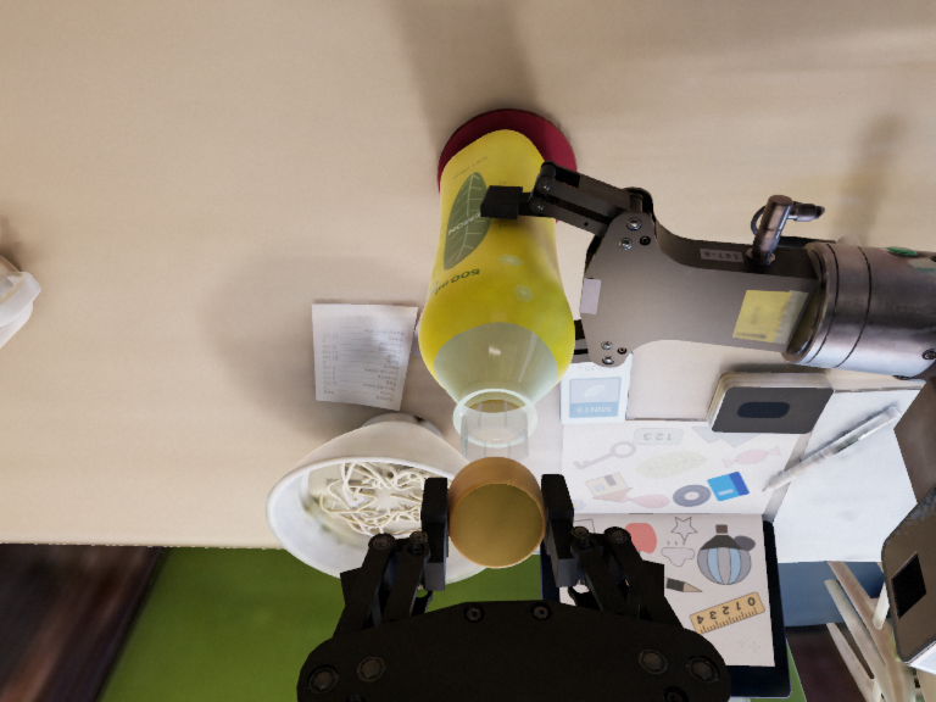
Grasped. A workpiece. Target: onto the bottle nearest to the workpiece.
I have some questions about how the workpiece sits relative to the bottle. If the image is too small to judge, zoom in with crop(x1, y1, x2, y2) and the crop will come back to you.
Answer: crop(370, 350, 600, 580)
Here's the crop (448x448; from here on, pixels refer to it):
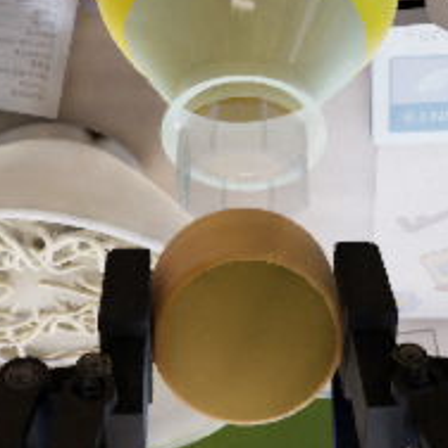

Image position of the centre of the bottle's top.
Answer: x=243, y=192

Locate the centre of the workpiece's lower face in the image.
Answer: x=242, y=292

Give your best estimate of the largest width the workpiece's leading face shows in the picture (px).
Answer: 185

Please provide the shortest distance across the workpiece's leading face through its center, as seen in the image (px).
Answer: 169

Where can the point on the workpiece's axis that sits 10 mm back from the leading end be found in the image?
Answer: x=245, y=321

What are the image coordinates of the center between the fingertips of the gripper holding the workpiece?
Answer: x=243, y=297

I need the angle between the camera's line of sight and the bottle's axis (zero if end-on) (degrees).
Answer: 51.1

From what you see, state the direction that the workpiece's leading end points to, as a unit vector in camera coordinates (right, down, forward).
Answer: [-0.01, -0.21, 0.98]

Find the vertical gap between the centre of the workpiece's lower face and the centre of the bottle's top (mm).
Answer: 21.4

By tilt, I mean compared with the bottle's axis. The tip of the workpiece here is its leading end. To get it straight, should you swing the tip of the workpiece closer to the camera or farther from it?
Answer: closer

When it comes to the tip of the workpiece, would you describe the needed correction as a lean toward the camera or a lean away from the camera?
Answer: Toward

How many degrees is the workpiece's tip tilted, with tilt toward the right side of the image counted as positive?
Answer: -3.4°

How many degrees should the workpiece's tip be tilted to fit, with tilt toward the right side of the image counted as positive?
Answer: 3.4°
